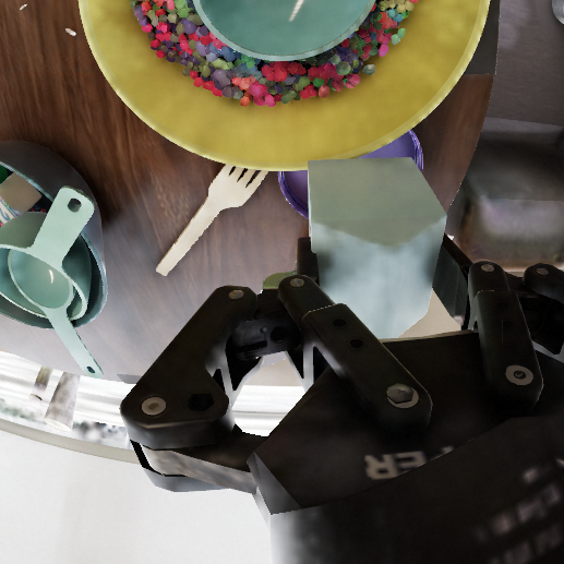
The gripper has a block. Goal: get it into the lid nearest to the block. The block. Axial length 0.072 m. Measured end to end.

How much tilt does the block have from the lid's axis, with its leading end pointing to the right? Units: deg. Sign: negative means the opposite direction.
-2
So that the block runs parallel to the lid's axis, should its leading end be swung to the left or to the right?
Right
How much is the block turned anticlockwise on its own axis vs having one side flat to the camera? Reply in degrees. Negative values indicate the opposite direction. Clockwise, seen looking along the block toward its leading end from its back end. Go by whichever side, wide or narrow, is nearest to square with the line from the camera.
-16
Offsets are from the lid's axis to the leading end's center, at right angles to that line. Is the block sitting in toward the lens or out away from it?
in
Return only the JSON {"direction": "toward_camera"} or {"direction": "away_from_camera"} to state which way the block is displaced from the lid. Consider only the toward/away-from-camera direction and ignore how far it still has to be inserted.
{"direction": "toward_camera"}
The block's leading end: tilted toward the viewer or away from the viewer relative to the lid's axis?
Away
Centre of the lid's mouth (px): [351, 172]
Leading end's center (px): [358, 204]
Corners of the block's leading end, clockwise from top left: [307, 158], [411, 156], [401, 243], [309, 247]
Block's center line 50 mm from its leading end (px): [375, 266]
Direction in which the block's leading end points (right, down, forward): [-0.04, -0.49, 0.87]
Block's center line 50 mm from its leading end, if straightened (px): [373, 277]
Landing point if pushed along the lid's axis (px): [347, 150]
